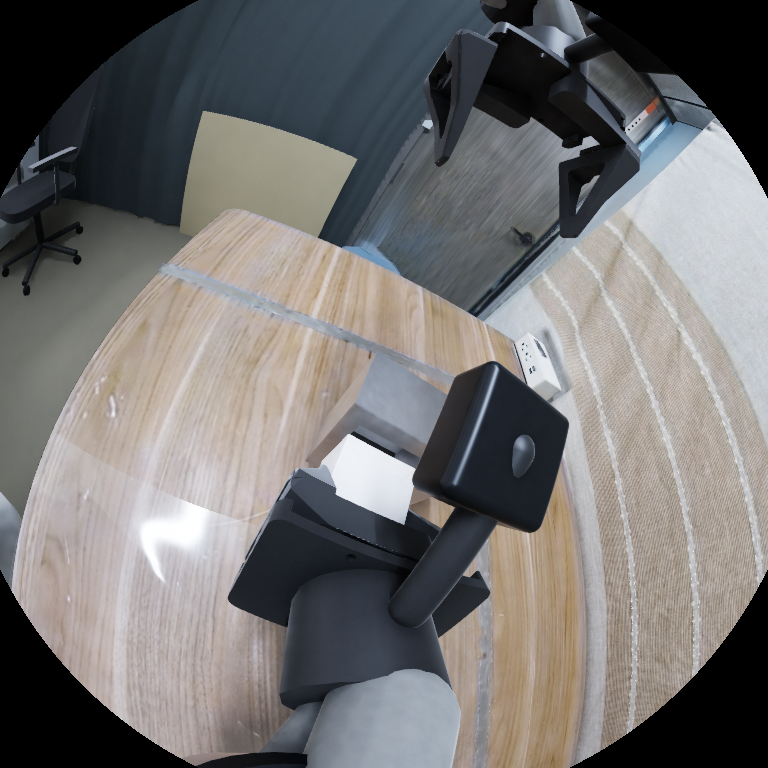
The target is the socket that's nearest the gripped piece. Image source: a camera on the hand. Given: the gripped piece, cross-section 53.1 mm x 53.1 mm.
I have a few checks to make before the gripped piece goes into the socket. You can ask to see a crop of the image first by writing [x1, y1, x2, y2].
[270, 370, 450, 550]
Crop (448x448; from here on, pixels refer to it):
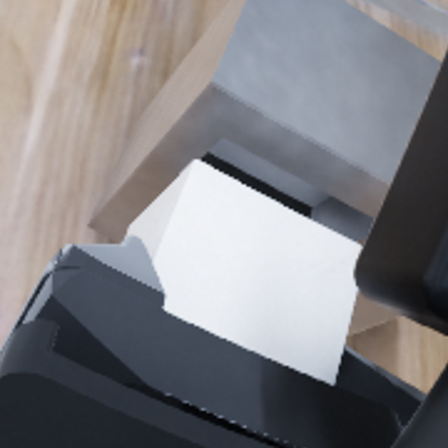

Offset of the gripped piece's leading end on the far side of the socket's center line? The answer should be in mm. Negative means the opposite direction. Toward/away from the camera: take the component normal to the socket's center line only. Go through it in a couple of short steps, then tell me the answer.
Leading end at (240, 236), socket at (262, 216)
Gap along the axis ≈ 13.2 mm
Pushed straight in, it lands at (253, 199)
Its miss has a component of 13.5 px towards the camera
Scale that way ≈ 1.61 px/mm
Offset = 13.5 / 1.61 = 8.4 mm
Answer: -8.4

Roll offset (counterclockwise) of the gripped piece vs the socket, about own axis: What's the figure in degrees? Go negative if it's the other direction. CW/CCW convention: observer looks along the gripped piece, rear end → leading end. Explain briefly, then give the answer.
Across its leading end, its midline runs from (159, 194) to (317, 274)
Matched to the socket, that would run from (159, 194) to (317, 274)
So it's rolled about 0°
Answer: 0

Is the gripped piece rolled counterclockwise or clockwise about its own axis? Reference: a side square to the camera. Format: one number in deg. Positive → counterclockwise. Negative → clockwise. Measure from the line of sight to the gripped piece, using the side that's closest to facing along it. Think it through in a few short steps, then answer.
Across its leading end, its midline runs from (159, 194) to (317, 274)
Square to the camera, that would run from (154, 206) to (328, 265)
So it's rolled about 18° clockwise
Answer: -18
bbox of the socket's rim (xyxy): [153, 136, 387, 276]
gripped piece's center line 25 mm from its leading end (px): (214, 313)
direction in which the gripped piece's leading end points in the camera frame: [0.26, -0.69, 0.68]
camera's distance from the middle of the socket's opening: 22.6 cm
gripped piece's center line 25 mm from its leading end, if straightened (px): (215, 313)
